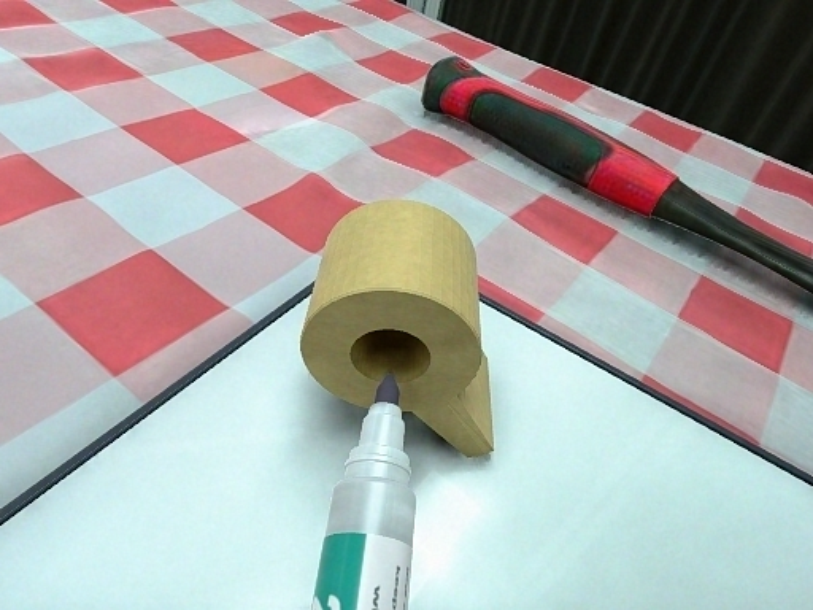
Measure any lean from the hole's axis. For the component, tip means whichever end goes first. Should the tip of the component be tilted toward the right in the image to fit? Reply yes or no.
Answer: no
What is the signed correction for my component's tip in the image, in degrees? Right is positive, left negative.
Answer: -2°
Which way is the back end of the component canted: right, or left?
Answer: It's canted left.
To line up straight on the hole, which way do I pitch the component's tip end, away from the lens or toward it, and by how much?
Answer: Away from the lens, 10°
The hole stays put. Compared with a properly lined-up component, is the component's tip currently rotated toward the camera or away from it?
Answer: The tip is rotated 10° toward the camera.
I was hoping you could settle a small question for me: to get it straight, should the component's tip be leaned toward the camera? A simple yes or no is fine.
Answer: No
